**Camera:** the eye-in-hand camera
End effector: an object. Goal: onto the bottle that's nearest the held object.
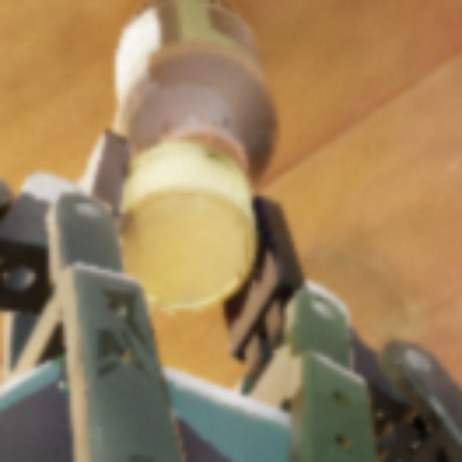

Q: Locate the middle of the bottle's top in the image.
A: (201, 193)
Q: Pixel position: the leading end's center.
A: (182, 205)
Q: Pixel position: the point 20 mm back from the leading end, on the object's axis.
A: (184, 249)
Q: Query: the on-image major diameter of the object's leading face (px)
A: 137 px
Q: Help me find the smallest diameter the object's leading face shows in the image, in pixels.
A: 123 px
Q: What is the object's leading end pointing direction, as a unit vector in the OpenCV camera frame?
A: [-0.02, -0.32, 0.95]
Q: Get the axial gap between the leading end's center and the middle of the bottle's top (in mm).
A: 8.3 mm
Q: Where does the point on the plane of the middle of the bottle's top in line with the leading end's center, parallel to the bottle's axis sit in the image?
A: (182, 192)
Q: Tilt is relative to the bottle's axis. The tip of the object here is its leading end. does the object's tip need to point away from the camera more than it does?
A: yes
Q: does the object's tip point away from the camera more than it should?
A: no
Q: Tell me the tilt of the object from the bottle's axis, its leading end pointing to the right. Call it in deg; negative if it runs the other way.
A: -0.7
